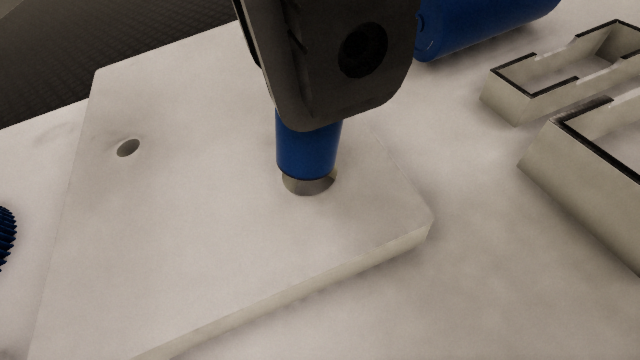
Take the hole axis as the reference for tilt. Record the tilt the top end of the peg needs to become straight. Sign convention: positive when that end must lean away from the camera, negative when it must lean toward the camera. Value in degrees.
-5°
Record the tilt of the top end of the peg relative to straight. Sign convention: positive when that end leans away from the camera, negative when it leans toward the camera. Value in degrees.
5°
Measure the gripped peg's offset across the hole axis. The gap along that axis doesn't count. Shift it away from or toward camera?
Away
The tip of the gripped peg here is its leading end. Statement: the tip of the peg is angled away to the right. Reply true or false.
false
